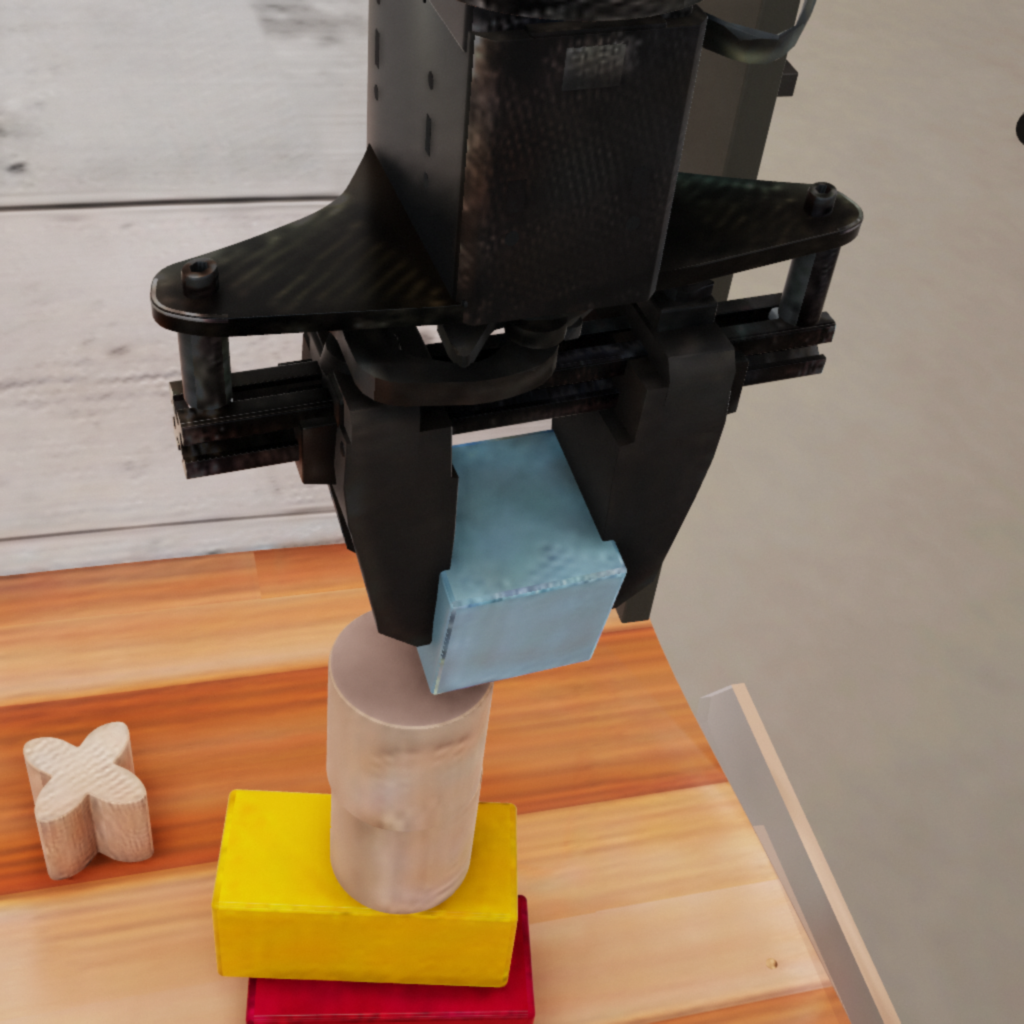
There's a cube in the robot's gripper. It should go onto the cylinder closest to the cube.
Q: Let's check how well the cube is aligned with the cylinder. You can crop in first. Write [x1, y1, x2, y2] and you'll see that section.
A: [190, 330, 750, 890]
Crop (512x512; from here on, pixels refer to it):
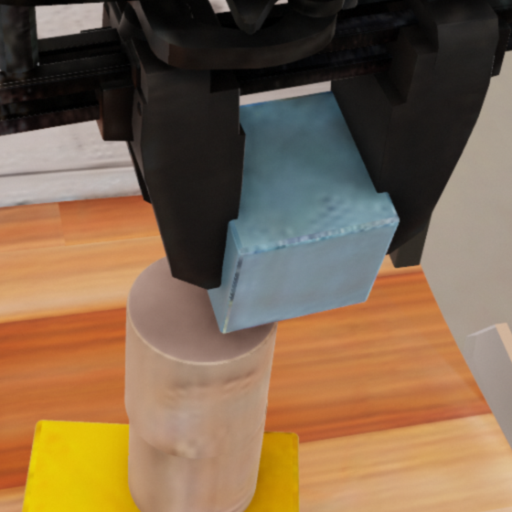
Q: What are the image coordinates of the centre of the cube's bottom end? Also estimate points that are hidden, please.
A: (271,252)
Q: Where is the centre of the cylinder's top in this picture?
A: (203,303)
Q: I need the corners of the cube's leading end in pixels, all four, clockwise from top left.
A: (177,201), (317,176), (368,304), (220,336)
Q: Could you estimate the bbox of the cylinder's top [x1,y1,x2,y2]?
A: [127, 248, 278, 363]
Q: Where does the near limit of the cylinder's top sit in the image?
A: (195,364)
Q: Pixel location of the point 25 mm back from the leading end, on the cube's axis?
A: (290,176)
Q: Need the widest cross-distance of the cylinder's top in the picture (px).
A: 152 px
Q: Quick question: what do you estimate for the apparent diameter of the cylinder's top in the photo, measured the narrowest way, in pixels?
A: 115 px
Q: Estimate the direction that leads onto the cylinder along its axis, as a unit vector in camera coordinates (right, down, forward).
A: [-0.10, 0.73, 0.67]
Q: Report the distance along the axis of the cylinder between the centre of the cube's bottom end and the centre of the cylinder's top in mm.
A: 8.0 mm
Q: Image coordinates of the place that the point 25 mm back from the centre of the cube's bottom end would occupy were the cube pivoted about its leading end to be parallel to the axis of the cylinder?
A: (284,155)
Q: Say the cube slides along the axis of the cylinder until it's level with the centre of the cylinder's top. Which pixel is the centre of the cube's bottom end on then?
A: (267,280)
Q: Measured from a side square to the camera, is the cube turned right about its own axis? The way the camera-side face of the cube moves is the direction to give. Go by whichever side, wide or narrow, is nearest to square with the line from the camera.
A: Yes
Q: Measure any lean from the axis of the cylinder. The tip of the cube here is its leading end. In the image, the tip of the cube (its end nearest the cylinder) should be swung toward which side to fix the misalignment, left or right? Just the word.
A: right
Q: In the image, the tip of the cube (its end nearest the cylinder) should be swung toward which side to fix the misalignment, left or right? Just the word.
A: right
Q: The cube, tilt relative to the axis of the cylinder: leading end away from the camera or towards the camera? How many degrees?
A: Away, 11°
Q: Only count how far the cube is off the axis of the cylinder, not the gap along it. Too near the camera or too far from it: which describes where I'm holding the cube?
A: Too far from it.
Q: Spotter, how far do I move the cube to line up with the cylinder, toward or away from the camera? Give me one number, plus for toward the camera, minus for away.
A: +7.6 mm
